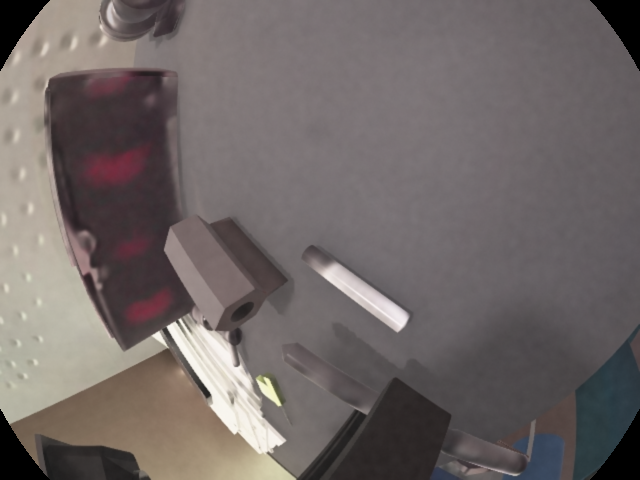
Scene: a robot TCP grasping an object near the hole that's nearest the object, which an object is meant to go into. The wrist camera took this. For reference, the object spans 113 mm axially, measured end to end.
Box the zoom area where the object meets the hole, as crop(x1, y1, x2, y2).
crop(170, 210, 410, 450)
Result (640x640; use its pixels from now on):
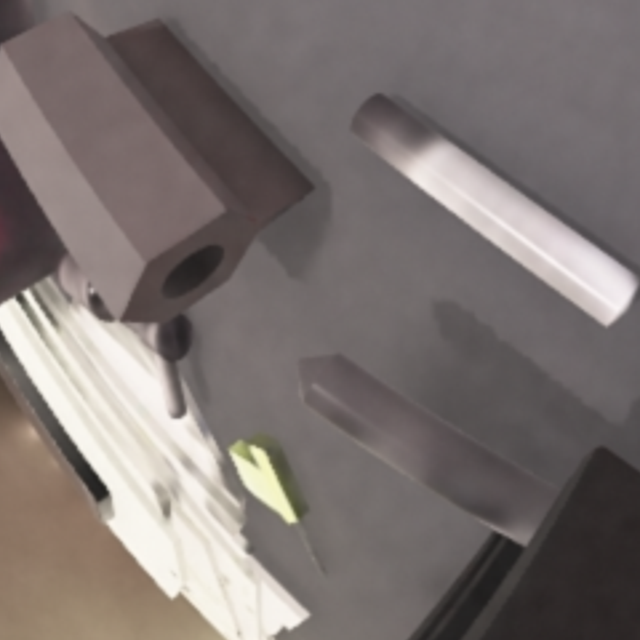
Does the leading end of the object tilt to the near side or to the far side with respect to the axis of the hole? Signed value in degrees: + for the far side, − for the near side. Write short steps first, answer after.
If it were straight, the object would be seen about 80° from end-on
It's seen about 82° from end-on
Its tail end leans 82 - 80 = 2° to the far side, so its leading end points to the near side
Final answer: -2
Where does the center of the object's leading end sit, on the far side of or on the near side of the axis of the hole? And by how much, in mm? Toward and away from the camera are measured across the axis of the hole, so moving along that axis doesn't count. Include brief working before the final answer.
Leading end at (298, 361), hole at (192, 272)
Gap along the axis ≈ 21.4 mm
Pushed straight in, it lands at (190, 236)
Its miss has a component of 29.7 px to the near side
Scale that way ≈ 2.87 px/mm
Offset = 29.7 / 2.87 = 10.3 mm
Final answer: near side, 10.3 mm
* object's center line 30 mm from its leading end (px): (510, 499)
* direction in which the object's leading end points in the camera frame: [-0.82, -0.51, 0.25]
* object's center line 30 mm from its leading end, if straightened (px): (479, 539)
